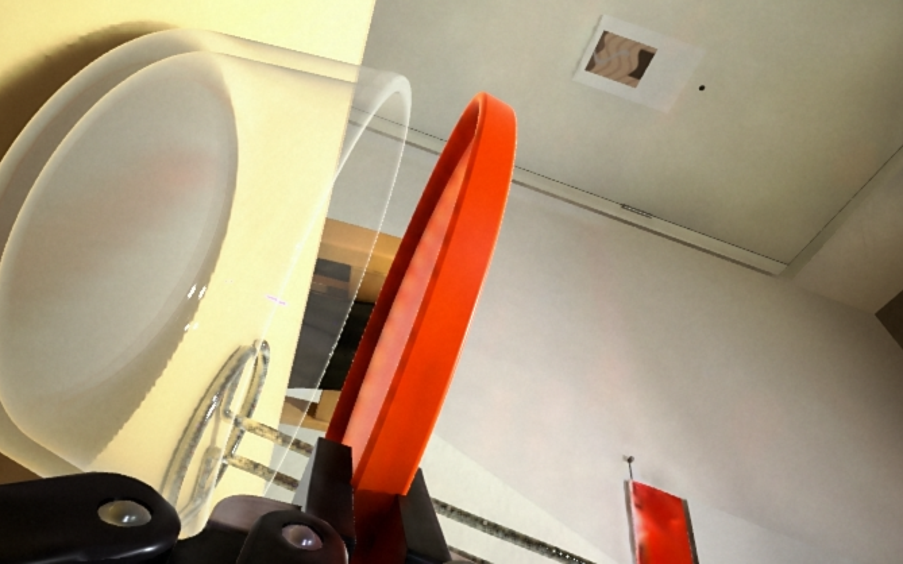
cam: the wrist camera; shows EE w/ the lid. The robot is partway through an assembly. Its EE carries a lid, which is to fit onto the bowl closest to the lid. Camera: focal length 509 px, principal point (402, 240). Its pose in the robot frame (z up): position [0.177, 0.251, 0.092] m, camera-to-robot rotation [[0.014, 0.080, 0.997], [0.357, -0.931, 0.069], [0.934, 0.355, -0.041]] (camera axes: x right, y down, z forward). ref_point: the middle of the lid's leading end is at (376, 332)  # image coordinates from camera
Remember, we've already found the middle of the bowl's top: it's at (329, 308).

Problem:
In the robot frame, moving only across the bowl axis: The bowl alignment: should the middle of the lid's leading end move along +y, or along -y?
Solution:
+y
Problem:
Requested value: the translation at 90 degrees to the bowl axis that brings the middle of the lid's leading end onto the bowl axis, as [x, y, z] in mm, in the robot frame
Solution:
[2.2, 1.6, 0.0]
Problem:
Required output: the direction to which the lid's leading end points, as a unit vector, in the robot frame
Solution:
[-0.09, 0.02, -1.00]
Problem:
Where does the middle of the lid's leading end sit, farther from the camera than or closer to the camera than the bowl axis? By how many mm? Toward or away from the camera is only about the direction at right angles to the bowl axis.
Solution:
Hard to tell from this view: probably between 7.0 mm closer and 8.0 mm farther. I'd look again from closer, or from another side.
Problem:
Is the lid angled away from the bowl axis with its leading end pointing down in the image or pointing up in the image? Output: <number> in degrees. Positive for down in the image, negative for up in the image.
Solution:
0
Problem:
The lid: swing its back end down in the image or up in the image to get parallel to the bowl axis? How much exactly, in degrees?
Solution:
0 degrees
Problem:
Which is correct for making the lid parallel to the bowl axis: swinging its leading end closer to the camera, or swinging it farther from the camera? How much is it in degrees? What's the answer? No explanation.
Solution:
Farther, 5 degrees
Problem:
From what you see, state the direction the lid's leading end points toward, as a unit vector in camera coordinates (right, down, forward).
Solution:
[-0.93, -0.38, -0.05]
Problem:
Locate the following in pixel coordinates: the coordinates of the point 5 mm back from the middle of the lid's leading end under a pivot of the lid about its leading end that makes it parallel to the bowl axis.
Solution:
(390, 338)
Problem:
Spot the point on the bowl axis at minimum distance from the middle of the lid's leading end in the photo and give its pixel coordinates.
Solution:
(378, 327)
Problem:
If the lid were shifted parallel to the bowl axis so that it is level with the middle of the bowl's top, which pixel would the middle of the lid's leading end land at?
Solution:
(326, 313)
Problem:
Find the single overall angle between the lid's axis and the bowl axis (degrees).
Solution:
5 degrees
